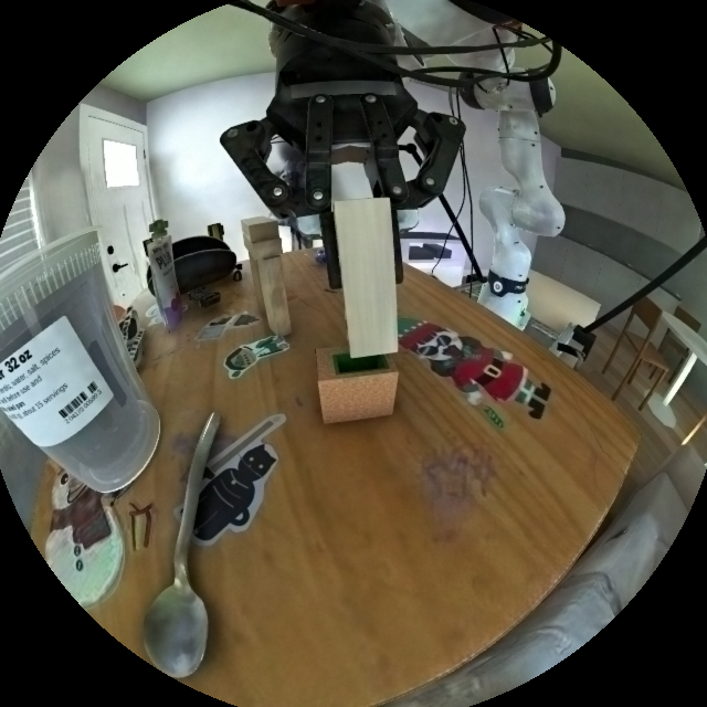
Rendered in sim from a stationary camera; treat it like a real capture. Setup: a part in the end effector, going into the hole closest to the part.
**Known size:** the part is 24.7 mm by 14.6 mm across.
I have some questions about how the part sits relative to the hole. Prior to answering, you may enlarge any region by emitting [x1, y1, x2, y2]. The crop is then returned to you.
[270, 180, 550, 460]
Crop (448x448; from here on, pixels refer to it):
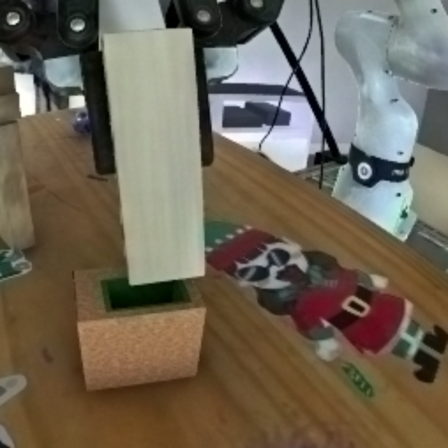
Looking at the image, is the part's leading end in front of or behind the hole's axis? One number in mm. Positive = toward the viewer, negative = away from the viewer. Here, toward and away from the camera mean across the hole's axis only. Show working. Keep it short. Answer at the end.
Bottom at (164, 271), hole at (144, 290)
Gap along the axis ≈ 12.1 mm
Pushed straight in, it lands at (162, 299)
Its miss has a component of 8.3 px toward the viewer
Scale that way ≈ 1.79 px/mm
Offset = 8.3 / 1.79 = 4.6 mm
So: 4.6
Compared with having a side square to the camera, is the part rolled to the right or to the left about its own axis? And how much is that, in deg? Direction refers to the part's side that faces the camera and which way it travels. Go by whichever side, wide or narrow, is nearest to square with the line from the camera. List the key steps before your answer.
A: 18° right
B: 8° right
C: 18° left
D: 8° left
Across its bottom, its midline runs from (127, 276) to (200, 266)
Square to the camera, that would run from (127, 274) to (201, 269)
So it's rolled about 8° to the right
So: B
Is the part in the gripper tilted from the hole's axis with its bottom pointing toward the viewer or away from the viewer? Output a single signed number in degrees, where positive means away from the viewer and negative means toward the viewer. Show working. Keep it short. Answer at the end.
If it were straight, the part would be seen about 54° from end-on
It's seen about 64° from end-on
Its upper end leans 64 - 54 = 10° away from the viewer, so its bottom points toward the viewer
So: -10
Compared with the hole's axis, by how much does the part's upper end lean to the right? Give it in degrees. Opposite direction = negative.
-6
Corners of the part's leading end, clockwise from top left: (125, 267), (195, 258), (205, 276), (129, 286)
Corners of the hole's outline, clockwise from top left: (106, 281), (174, 274), (185, 300), (111, 309)
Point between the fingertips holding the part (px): (153, 168)
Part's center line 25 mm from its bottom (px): (158, 199)
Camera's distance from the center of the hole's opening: 14.7 cm
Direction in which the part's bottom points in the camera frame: [0.10, 0.89, 0.45]
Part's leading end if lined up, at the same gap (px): (145, 263)
